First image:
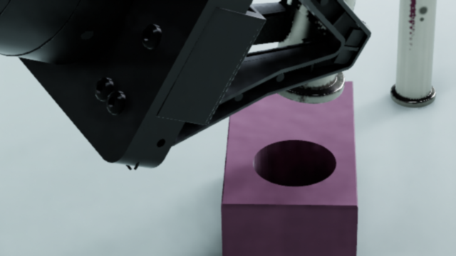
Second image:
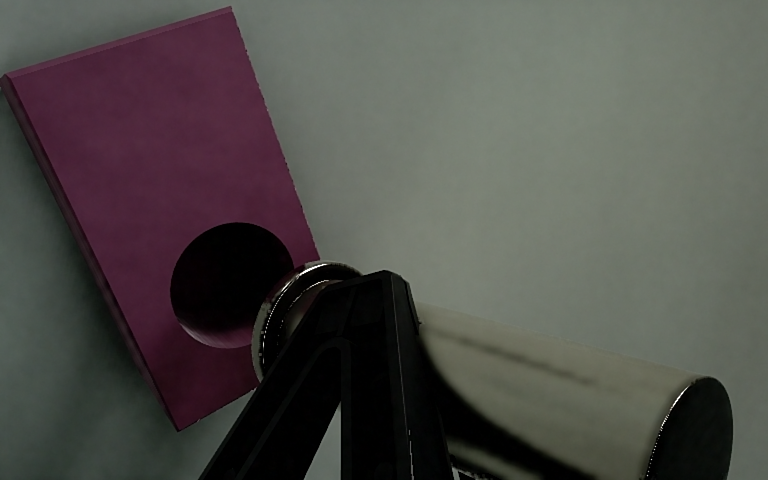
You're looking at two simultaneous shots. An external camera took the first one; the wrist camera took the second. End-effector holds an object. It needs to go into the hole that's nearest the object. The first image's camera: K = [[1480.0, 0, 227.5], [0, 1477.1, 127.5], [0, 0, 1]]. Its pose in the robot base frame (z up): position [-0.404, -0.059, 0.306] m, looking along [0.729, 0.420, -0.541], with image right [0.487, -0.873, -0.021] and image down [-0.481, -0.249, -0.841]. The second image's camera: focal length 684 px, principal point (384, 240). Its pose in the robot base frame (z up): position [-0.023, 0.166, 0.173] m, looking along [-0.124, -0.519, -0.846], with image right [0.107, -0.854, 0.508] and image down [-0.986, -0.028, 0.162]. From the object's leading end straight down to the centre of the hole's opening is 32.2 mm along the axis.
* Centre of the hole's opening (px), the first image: (294, 162)
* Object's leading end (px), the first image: (302, 80)
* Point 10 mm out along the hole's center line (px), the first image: (294, 136)
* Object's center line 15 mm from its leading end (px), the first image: (312, 39)
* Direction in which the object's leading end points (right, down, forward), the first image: [-0.16, 0.80, 0.57]
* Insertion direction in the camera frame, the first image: [0.02, 0.84, 0.54]
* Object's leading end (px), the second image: (315, 333)
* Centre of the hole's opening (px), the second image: (235, 286)
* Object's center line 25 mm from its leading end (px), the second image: (418, 371)
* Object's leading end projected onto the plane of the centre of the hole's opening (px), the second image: (250, 291)
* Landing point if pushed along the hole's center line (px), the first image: (302, 167)
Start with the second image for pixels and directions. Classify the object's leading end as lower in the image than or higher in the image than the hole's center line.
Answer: Lower
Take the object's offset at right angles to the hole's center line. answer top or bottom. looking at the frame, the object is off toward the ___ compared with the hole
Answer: bottom
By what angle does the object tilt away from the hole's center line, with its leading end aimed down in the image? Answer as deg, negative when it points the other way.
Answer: 1
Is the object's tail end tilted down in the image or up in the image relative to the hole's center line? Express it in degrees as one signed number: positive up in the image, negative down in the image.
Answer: 1
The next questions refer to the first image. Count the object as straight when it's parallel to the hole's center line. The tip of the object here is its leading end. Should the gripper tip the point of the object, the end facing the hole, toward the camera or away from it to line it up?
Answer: Toward the camera
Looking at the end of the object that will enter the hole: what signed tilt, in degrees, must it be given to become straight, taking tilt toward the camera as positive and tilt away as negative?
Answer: 2°
